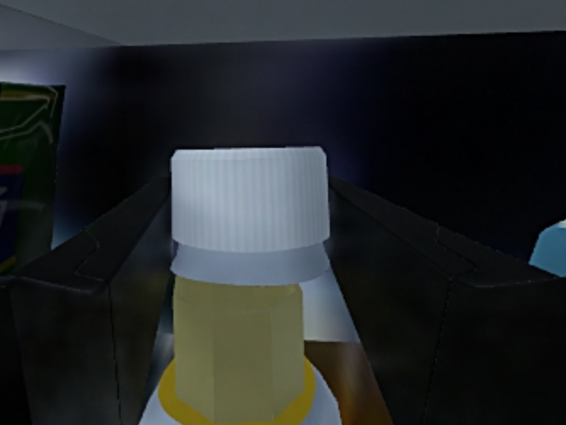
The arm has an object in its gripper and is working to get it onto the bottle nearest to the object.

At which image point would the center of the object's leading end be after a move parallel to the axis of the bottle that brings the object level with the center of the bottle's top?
(251, 282)
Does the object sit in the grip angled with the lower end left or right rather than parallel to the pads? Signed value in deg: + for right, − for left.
1
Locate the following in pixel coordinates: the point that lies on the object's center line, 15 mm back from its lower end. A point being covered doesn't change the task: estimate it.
(248, 196)
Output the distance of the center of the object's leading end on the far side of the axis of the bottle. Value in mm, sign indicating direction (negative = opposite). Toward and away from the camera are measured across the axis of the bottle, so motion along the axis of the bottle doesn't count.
-0.3
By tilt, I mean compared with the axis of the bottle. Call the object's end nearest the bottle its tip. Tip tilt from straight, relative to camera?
8° toward the camera.
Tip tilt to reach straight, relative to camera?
8° away from the camera.
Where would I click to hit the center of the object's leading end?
(250, 260)
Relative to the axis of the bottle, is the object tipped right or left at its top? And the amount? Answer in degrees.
0 deg
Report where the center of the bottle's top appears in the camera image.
(236, 282)
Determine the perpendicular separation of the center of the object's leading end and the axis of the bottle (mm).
3.5
